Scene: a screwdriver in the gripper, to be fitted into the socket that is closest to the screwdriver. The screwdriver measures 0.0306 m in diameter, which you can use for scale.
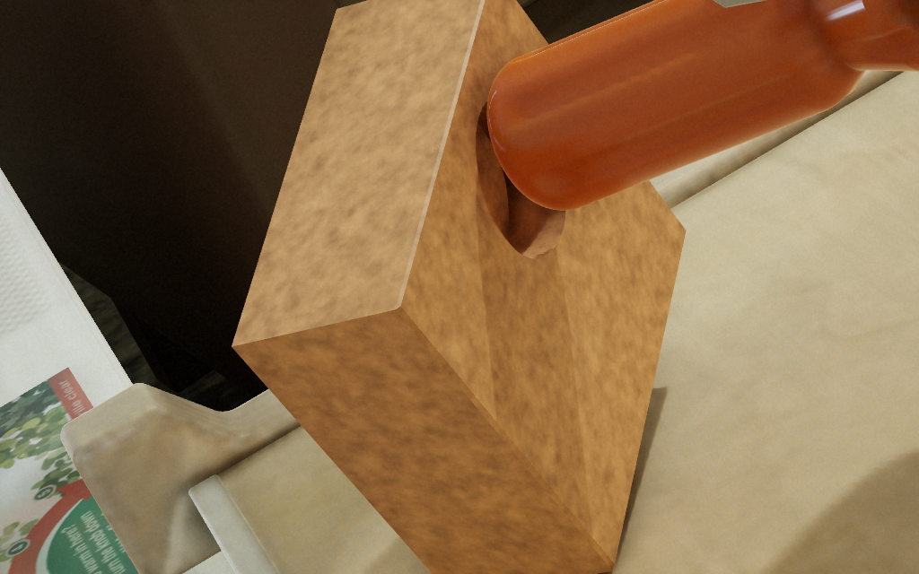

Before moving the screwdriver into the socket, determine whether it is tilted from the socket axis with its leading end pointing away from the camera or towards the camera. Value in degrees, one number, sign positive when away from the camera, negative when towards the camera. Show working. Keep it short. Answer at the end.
If it were straight, the screwdriver would be seen about 61° from end-on
It's seen about 58° from end-on
Its rear end leans 61 - 58 = 3° towards the camera, so its leading end points away from the camera
Answer: 3
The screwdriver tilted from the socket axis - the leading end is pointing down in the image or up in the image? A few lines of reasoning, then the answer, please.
Leading end at [526, 141]
50 mm back along its center line: [746, 52]
If it were straight, that would be at [763, 82]
The difference has a component of 33.2 px up in the image
At about 5.59 px/mm, that's 33.2 / 5.59 = 5.9 mm
Its rear end leans asin(5.9 / 50) = 7° that way, so its leading end points down in the image
Answer: Down
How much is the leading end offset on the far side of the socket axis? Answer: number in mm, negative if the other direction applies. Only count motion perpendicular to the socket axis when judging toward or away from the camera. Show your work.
Leading end at [526, 141], socket at [521, 174]
Gap along the axis ≈ 4.2 mm
Pushed straight in, it lands at [507, 145]
Its miss has a component of 6.5 px towards the camera
Scale that way ≈ 2.59 px/mm
Offset = 6.5 / 2.59 = 2.5 mm
Answer: -2.5
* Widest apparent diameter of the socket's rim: 172 px
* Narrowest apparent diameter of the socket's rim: 83 px
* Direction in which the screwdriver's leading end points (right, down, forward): [-0.77, 0.30, 0.56]
